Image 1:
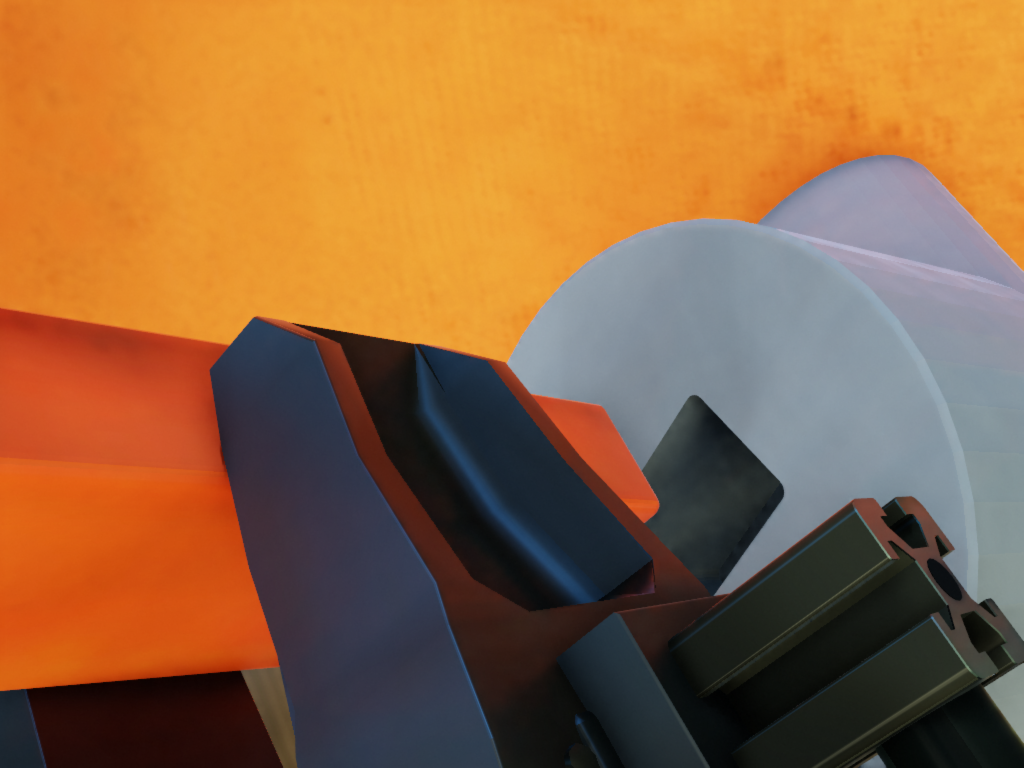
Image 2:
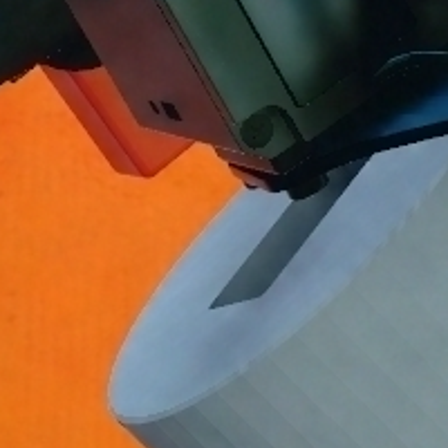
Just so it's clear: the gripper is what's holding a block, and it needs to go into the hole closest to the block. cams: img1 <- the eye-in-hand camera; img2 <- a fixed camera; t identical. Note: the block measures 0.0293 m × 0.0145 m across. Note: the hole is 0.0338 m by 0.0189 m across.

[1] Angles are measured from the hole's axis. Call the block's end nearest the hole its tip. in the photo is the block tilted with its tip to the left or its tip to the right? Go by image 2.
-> left
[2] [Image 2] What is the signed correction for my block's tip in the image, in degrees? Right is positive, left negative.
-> 9°
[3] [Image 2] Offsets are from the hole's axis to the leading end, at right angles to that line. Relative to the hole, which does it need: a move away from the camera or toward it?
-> toward
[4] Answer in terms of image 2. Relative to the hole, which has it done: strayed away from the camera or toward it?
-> away
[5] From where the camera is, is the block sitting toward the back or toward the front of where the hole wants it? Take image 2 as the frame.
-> back
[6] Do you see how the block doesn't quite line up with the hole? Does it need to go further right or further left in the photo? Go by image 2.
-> It needs to go further left.
